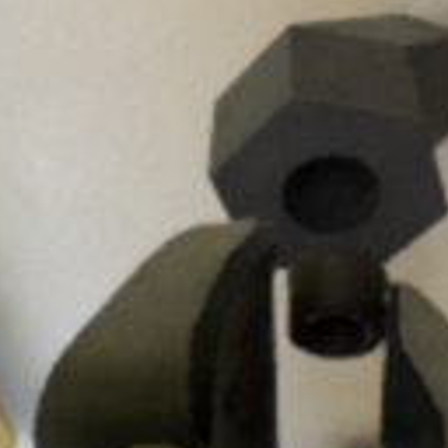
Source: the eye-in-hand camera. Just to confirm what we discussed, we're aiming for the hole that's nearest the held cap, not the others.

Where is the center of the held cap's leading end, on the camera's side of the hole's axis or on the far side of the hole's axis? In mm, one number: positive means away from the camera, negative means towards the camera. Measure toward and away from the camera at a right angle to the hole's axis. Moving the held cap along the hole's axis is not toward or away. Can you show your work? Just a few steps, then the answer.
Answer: Leading end at [337, 278], hole at [332, 196]
Gap along the axis ≈ 14.8 mm
Pushed straight in, it lands at [331, 219]
Its miss has a component of 22.6 px away from the camera
Scale that way ≈ 4.51 px/mm
Offset = 22.6 / 4.51 = 5.0 mm
Answer: 5.0
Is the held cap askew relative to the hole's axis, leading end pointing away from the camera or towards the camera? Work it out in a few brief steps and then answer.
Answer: If it were straight, the held cap would be seen about 44° from end-on
It's seen about 51° from end-on
Its back end leans 51 - 44 = 7° away from the camera, so its leading end points towards the camera
Answer: Towards
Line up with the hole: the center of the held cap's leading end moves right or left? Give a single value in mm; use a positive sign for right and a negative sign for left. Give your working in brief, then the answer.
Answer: Leading end at [337, 278], hole at [332, 196]
Gap along the axis ≈ 14.8 mm
Pushed straight in, it lands at [331, 219]
Its miss has a component of 2.3 px left
Scale that way ≈ 5.83 px/mm
Offset = 2.3 / 5.83 = 0.4 mm
Answer: 0.4
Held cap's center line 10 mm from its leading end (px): [335, 328]
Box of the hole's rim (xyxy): [281, 155, 381, 234]
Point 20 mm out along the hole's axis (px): [339, 278]
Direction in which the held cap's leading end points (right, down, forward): [0.05, -0.80, 0.60]
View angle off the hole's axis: 38 deg
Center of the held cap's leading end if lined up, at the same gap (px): [337, 254]
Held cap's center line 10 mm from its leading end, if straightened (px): [341, 323]
